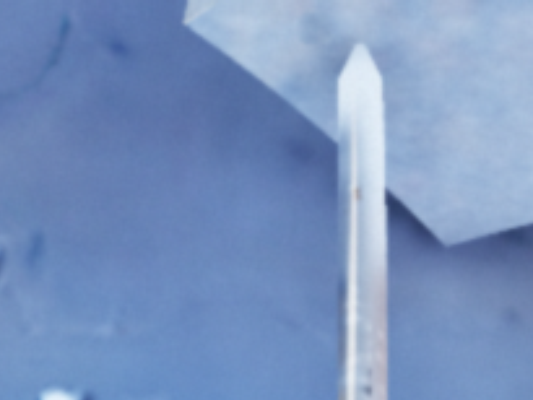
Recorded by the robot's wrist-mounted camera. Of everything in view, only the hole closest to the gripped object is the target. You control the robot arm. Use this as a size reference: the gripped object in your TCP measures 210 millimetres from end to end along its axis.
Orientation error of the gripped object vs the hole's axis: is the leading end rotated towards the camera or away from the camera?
Towards
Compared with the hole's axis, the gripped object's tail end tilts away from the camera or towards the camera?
Away
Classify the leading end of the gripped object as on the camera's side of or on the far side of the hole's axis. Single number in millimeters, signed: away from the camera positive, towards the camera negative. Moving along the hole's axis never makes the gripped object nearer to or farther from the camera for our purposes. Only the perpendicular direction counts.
3.4
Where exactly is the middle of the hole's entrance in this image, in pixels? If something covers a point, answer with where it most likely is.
[315, 28]
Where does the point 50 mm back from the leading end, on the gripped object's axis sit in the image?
[360, 313]
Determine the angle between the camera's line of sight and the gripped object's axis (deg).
41 degrees
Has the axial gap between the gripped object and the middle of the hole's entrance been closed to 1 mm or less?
Yes
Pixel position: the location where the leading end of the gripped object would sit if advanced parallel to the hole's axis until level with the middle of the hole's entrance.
[359, 45]
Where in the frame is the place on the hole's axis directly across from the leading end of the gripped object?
[315, 29]
